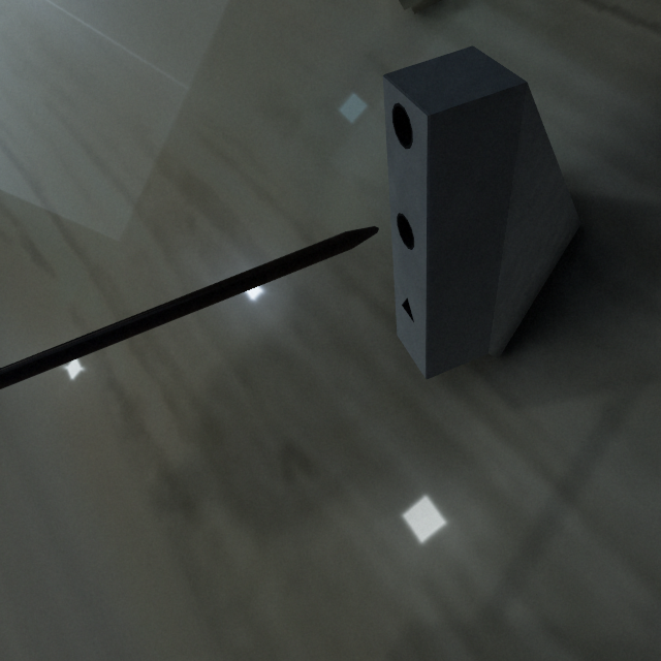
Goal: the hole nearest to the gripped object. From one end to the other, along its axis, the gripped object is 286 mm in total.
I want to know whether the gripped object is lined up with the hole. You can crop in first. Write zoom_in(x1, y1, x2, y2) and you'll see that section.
zoom_in(270, 140, 450, 320)
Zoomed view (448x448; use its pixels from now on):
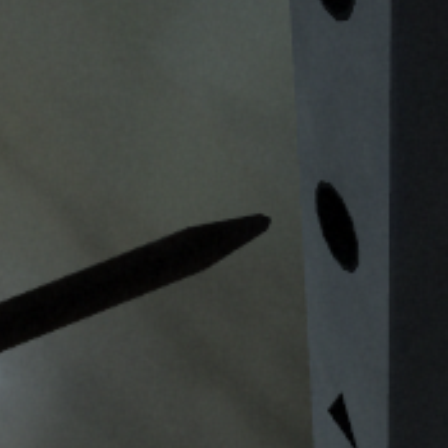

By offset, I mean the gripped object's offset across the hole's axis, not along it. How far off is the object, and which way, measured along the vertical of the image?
3.3 mm toward the top

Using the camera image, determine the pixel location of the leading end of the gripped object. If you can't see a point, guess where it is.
(272, 218)

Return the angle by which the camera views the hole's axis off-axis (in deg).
70

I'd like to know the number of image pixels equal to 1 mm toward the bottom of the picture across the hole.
9.2

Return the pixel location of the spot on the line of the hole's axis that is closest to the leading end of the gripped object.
(283, 247)

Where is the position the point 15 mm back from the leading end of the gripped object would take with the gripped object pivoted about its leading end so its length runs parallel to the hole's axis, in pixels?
(146, 265)

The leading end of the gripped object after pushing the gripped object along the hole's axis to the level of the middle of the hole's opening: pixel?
(325, 198)
